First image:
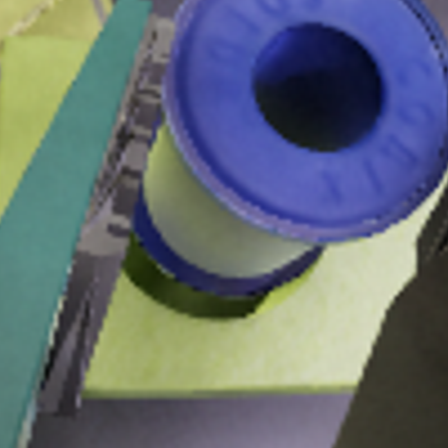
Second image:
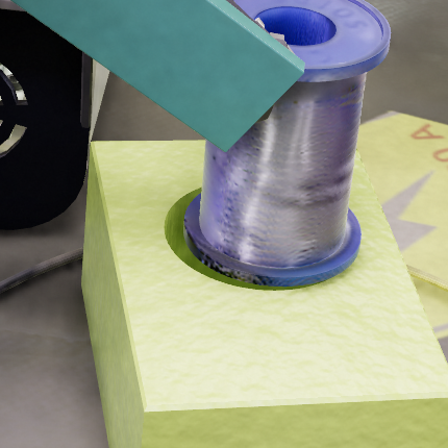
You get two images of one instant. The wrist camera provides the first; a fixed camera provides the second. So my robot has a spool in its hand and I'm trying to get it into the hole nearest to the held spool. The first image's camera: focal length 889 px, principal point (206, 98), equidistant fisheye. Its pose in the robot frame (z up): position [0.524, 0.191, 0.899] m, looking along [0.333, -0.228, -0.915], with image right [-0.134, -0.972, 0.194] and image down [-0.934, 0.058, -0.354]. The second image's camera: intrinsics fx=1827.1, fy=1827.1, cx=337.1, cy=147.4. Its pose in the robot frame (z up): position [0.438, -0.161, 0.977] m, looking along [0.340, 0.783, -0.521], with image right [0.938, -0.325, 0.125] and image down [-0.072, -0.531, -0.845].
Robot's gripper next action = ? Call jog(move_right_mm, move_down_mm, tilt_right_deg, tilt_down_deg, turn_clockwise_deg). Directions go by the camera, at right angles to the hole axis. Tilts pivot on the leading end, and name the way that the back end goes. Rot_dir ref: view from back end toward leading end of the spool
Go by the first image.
jog(-2.4, 2.3, 1, -2, 0)
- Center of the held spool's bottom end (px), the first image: (232, 188)
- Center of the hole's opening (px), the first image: (218, 202)
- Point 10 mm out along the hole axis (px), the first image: (230, 187)
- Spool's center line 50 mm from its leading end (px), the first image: (313, 96)
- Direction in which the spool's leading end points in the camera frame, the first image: [-0.18, 0.33, 0.93]
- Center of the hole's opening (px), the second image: (260, 233)
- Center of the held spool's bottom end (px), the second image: (272, 234)
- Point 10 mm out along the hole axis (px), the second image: (264, 195)
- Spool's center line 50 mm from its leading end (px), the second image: (291, 35)
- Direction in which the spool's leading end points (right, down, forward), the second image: [-0.10, 0.85, 0.51]
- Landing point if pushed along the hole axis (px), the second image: (272, 239)
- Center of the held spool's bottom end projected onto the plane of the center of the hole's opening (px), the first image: (231, 190)
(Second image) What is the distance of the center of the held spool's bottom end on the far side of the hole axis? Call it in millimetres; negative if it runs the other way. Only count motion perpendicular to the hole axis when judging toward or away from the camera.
-1.8
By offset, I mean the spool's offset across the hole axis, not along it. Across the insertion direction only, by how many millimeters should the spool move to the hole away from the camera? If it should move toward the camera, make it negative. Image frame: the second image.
+1.8 mm
